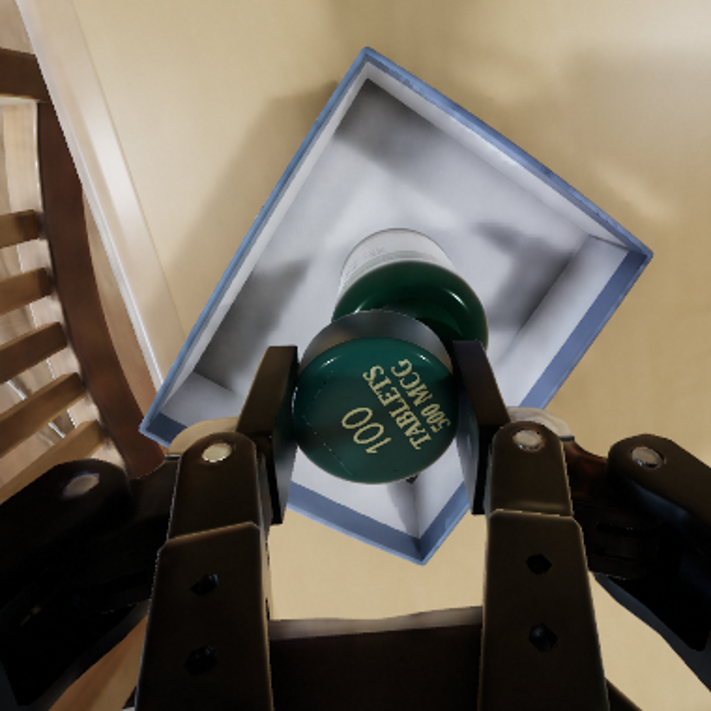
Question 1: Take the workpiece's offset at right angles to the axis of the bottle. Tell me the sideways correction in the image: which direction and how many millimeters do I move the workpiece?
Right, 10.9 mm
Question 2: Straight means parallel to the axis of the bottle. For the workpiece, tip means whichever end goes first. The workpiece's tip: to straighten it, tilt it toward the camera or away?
Away, by 6°.
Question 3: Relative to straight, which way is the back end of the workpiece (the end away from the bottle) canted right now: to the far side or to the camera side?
Far side
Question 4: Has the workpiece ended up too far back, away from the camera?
No
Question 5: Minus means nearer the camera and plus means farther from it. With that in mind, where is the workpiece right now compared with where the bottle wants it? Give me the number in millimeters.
-1.7 mm
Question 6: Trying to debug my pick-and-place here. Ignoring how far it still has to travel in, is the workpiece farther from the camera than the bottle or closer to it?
Closer
